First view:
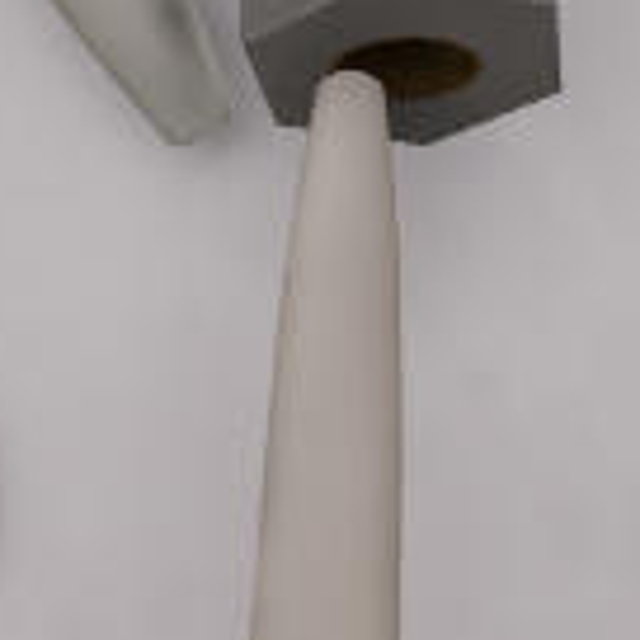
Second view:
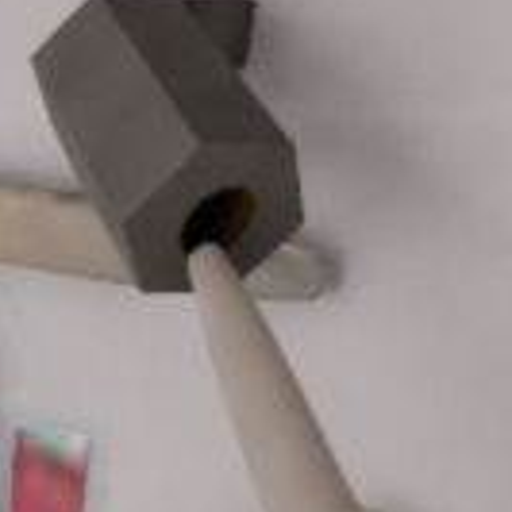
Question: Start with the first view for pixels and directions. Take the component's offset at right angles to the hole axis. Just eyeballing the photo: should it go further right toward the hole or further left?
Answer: It should go further right.

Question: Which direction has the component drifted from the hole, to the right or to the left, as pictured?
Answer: It has drifted to the left.

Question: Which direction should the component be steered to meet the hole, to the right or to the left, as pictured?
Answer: It should be steered to the right.

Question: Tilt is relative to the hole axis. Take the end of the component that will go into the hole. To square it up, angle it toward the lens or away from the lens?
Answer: Toward the lens

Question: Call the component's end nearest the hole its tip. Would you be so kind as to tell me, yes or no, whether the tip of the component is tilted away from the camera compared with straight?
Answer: Yes

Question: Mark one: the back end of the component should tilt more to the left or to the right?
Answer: right

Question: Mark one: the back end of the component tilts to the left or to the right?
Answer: left

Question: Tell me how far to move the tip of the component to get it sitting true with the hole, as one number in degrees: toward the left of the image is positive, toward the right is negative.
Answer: 3.4°
